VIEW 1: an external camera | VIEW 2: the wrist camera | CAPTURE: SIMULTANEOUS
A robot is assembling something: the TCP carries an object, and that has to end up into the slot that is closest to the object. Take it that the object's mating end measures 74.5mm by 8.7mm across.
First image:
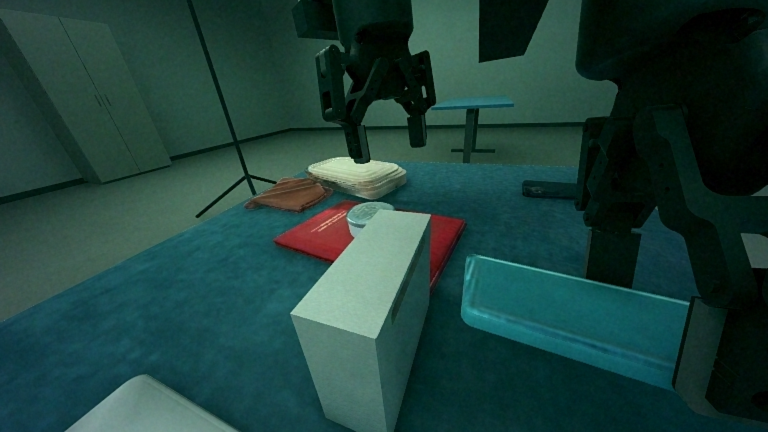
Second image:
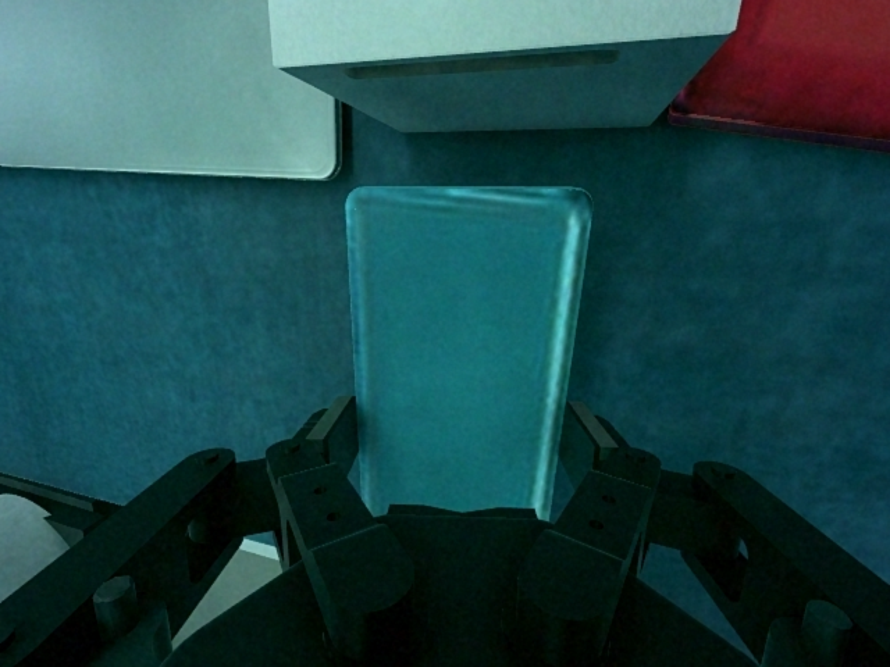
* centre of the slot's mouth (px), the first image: (411, 270)
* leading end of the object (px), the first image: (463, 280)
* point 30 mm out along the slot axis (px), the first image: (462, 280)
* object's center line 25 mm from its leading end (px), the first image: (510, 291)
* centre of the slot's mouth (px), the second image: (470, 66)
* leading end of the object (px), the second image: (465, 184)
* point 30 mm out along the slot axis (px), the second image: (465, 183)
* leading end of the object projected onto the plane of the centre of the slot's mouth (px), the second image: (470, 66)
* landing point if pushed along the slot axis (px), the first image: (411, 271)
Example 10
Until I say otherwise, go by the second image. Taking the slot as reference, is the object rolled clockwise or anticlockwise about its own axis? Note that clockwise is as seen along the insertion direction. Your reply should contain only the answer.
clockwise
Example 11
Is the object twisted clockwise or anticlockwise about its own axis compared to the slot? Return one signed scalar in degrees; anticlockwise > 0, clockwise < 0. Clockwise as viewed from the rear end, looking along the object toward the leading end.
-15
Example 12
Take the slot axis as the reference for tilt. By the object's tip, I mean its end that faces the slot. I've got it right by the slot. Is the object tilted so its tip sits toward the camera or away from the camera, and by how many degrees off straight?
Tip toward the camera, 4°
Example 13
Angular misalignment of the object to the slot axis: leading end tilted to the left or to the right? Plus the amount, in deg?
2° left
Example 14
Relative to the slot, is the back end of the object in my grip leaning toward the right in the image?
Yes
